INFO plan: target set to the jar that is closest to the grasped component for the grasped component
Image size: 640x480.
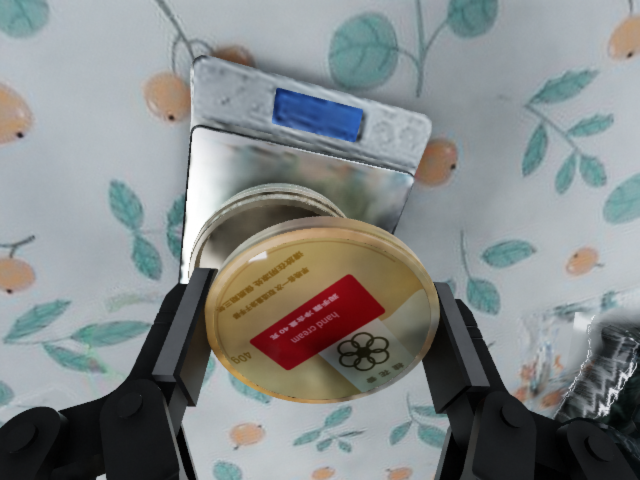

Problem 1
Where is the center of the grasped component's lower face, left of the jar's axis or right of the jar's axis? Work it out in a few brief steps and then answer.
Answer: Leading end at (322, 316), jar at (279, 283)
Gap along the axis ≈ 23.4 mm
Pushed straight on, it lands at (315, 279)
Its miss has a component of 36.0 px right
Scale that way ≈ 2.45 px/mm
Offset = 36.0 / 2.45 = 14.7 mm
Answer: right
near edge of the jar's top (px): (271, 197)
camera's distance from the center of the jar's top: 12.4 cm
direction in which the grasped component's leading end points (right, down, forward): [-0.03, -0.47, 0.88]
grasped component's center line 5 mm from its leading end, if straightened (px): (323, 326)
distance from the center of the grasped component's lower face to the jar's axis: 14.7 mm
